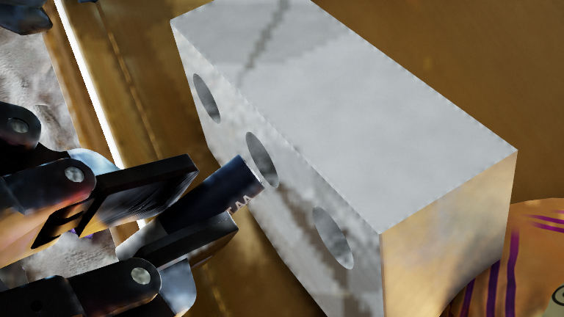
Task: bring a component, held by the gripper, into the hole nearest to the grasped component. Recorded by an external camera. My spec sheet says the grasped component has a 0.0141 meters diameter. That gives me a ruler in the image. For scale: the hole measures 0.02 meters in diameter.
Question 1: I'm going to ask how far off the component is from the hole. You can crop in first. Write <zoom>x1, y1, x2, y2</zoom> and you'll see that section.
<zoom>130, 100, 310, 280</zoom>
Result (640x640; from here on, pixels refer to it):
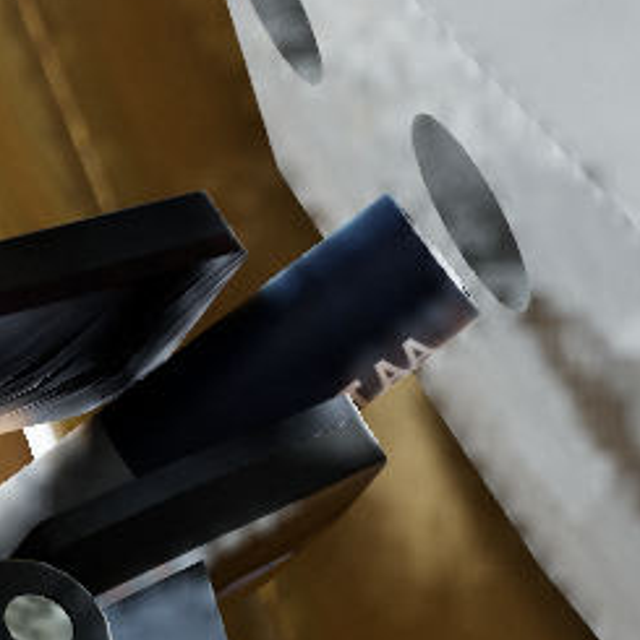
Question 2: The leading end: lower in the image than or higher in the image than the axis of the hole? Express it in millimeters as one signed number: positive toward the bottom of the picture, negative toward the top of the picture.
+2
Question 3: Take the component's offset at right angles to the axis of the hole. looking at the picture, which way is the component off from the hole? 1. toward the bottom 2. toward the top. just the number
1
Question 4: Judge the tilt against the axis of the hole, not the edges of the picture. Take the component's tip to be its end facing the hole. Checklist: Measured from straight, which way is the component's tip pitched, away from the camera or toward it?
The tip is pitched 16° toward the camera.
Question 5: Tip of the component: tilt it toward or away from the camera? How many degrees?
Away, 16°
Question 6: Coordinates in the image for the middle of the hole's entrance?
(469, 213)
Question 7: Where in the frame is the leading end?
(437, 251)
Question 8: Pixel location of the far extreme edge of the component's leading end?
(438, 246)
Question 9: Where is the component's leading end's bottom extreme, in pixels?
(486, 314)
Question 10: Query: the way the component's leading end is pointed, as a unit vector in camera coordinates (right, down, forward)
[0.79, -0.61, 0.00]
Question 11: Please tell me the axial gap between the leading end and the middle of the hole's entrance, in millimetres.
4 mm
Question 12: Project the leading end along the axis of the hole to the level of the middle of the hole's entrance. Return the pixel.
(474, 232)
